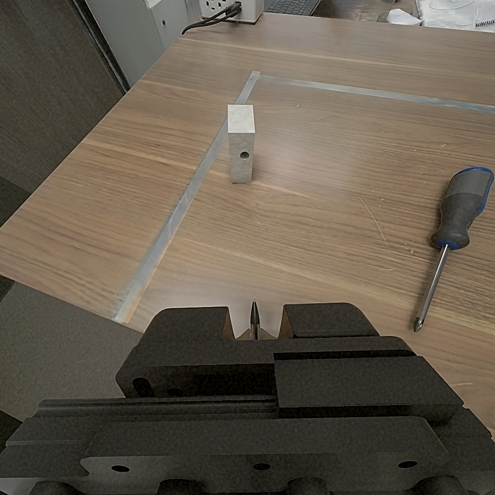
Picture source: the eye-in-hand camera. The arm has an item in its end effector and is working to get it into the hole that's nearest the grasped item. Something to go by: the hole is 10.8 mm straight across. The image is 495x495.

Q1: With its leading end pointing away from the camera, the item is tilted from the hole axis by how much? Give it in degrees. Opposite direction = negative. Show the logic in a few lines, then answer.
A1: If it were straight, the item would be seen about 84° from end-on
It's seen about 100° from end-on
Its back end leans 100 - 84 = 16° away from the camera, so its leading end points towards the camera
Answer: -16

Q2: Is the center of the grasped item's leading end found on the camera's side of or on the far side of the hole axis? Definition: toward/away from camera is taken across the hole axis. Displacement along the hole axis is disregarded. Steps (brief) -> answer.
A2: Leading end at [254, 298], hole at [244, 155]
Gap along the axis ≈ 161.1 mm
Pushed straight in, it lands at [246, 157]
Its miss has a component of 1.8 px away from the camera
Scale that way ≈ 0.72 px/mm
Offset = 1.8 / 0.72 = 2.5 mm
Answer: Far side

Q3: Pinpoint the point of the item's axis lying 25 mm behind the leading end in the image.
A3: [255, 329]

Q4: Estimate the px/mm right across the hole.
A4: 0.9

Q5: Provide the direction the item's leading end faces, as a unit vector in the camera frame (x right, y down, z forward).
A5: [-0.04, -0.99, 0.10]

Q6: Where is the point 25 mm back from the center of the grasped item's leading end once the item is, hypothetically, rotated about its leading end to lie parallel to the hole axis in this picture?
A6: [255, 331]

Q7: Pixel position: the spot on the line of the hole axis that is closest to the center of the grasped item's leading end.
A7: [251, 298]
